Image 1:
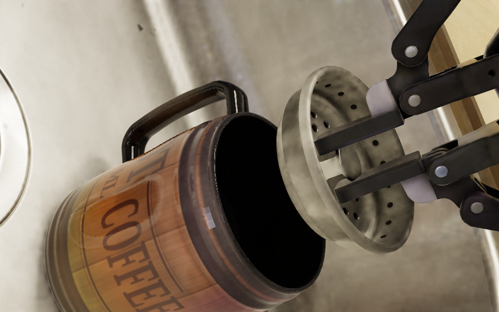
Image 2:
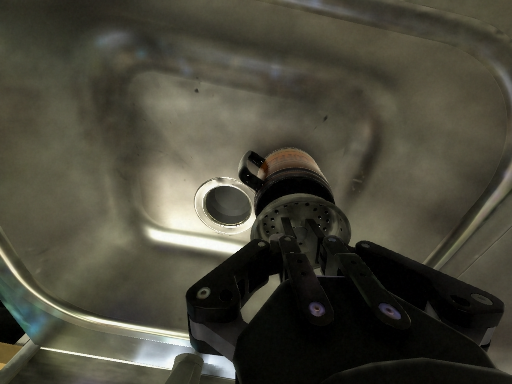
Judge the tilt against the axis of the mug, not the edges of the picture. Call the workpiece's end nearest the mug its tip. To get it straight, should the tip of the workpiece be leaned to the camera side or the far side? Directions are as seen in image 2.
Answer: Lean it 4.2° to the far side.

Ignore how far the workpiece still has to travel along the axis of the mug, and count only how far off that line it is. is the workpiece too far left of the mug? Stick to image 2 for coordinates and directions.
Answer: yes

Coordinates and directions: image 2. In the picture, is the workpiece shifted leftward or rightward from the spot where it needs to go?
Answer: It's shifted leftward.

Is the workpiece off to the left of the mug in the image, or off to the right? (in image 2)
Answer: It's off to the left.

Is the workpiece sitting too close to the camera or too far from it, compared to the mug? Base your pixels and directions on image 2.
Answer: Too close
